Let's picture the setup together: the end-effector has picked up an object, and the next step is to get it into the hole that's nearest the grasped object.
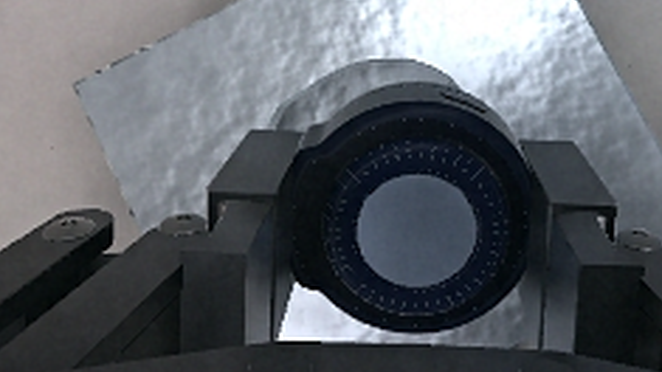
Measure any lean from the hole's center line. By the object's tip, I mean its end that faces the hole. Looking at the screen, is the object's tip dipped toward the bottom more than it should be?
No

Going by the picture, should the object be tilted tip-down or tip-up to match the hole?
tip-down

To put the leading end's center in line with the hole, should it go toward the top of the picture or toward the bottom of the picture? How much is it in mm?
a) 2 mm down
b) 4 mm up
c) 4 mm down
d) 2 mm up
d

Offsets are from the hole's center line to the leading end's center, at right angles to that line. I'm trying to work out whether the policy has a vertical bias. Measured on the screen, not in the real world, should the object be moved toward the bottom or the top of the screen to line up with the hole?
Top
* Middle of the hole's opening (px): [378, 172]
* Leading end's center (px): [409, 188]
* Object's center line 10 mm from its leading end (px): [408, 222]
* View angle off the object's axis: 23.2 degrees
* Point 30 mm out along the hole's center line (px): [361, 198]

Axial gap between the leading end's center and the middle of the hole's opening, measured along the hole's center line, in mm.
Unclear when looking along the axis: roughly 0 to 12 mm. A side view would settle it.
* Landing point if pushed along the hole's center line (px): [409, 183]
